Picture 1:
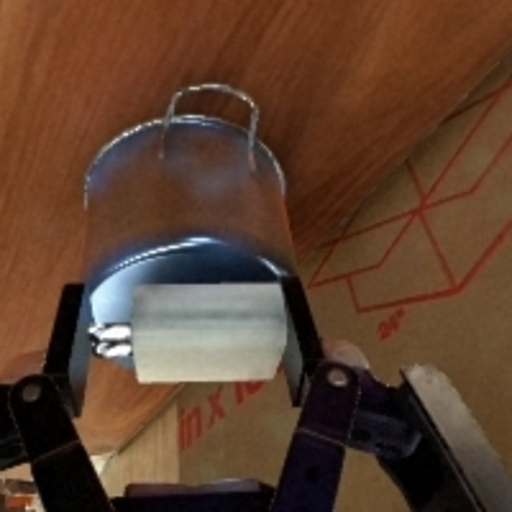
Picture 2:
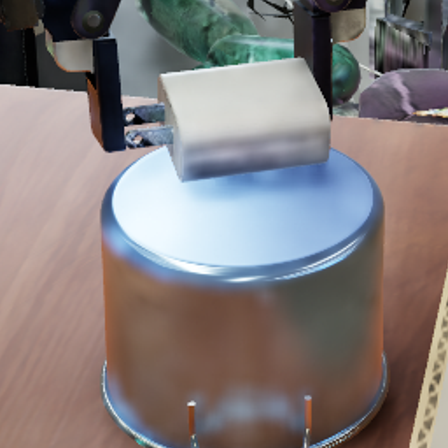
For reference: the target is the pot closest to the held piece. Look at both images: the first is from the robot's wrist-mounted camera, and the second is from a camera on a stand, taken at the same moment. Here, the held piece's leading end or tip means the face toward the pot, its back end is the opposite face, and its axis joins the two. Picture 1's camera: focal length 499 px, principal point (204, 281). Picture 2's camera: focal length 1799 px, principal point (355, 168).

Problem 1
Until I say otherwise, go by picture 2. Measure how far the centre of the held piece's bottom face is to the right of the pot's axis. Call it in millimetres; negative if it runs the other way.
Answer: -0.7

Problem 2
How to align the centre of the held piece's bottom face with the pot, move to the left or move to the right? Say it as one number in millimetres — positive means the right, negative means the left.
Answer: 0.7

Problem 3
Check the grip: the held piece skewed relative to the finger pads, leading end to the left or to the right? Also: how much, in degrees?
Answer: 0 degrees

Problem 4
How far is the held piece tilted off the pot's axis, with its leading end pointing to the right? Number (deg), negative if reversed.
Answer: -1

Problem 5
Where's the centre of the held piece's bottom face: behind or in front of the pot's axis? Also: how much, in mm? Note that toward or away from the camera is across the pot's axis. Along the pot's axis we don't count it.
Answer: 19.4 mm behind

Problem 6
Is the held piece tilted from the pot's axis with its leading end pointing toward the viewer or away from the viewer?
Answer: away
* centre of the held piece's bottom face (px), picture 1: (205, 304)
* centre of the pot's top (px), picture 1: (192, 323)
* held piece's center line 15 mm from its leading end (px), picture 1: (207, 343)
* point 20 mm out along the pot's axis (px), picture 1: (194, 369)
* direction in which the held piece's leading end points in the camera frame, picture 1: [-0.04, -0.83, 0.55]
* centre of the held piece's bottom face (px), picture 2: (242, 148)
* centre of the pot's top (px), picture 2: (245, 193)
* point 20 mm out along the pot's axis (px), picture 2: (244, 137)
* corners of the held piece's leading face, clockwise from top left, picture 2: (160, 131), (300, 113), (326, 166), (180, 186)
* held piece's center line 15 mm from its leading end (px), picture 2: (243, 109)
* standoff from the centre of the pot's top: 5.5 mm
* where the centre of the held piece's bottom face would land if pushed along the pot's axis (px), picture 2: (242, 163)
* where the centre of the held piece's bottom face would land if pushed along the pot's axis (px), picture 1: (204, 292)
